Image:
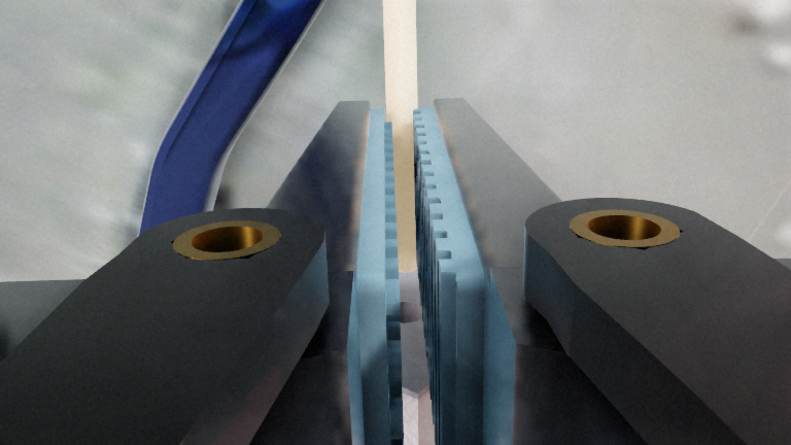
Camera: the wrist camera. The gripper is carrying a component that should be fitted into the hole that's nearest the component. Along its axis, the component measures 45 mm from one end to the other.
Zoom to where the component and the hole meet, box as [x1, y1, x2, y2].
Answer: [240, 0, 610, 370]
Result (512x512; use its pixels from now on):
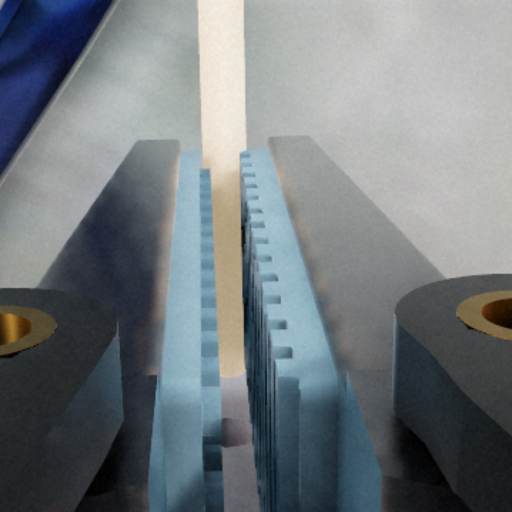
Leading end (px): (230, 372)
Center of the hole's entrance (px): (226, 432)
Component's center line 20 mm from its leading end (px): (225, 193)
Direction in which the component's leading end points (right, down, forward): [0.03, 0.95, 0.30]
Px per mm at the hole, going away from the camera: 4.3
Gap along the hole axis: 6 mm
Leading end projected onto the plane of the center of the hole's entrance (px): (230, 420)
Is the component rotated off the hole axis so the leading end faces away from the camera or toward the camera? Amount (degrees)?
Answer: 4° toward
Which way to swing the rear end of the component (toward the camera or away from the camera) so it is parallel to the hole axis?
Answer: Toward
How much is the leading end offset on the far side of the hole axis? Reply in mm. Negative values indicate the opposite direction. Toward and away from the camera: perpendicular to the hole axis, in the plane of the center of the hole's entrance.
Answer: 3
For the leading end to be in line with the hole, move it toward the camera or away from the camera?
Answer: Toward
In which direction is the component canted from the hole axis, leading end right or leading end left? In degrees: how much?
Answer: 1° right
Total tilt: 4°
